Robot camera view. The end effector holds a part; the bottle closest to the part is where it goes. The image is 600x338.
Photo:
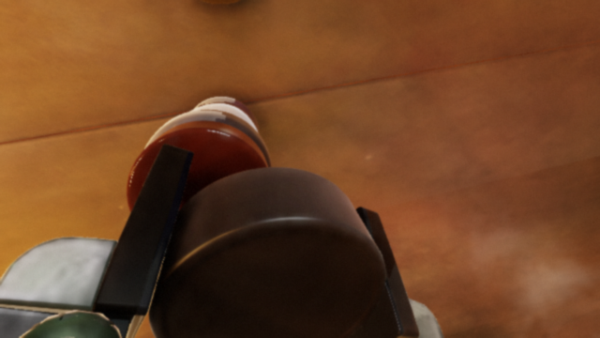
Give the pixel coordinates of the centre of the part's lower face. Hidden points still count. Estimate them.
(267, 246)
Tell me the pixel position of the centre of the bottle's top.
(202, 199)
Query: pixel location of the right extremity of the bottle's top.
(273, 200)
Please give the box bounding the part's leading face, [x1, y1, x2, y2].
[165, 164, 356, 306]
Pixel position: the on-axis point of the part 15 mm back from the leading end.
(275, 295)
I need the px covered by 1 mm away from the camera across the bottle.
3.2
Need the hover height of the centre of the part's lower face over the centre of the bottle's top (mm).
13 mm
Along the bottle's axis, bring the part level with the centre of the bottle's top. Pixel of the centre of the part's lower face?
(263, 222)
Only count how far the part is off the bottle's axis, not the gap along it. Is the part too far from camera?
Yes
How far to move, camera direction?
7 mm toward the camera.
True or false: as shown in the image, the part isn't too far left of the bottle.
True
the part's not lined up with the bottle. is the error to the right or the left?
to the right
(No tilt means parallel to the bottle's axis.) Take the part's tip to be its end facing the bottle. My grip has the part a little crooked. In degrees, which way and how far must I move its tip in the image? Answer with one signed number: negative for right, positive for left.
-3°
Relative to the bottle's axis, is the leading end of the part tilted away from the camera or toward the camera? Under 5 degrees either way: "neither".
toward
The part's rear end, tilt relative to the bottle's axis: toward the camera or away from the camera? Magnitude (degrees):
away, 12 degrees
